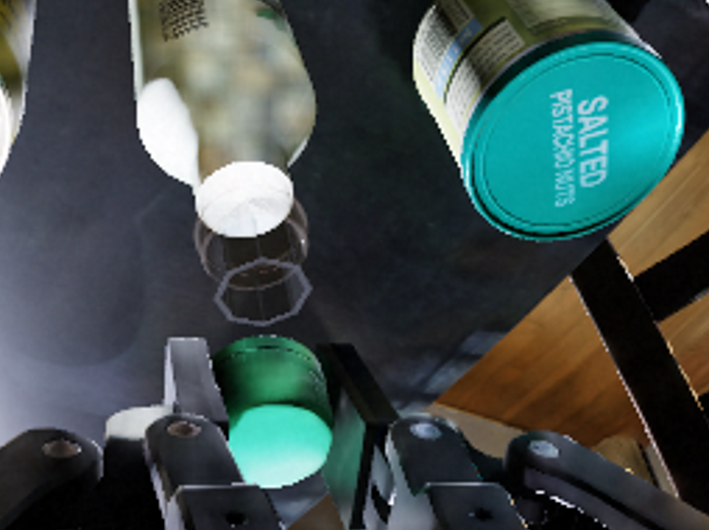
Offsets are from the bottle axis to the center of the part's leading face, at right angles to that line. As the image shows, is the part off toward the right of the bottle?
No
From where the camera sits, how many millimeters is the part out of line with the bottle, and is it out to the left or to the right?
4 mm, to the left
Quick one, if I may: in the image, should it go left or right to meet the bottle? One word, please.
right
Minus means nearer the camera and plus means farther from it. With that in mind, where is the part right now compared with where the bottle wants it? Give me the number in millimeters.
+5 mm
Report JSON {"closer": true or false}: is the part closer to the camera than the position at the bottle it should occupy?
{"closer": false}
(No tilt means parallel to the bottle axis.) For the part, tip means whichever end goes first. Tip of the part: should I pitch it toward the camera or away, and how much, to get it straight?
Toward, 8°
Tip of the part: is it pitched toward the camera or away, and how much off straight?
Away, 8°
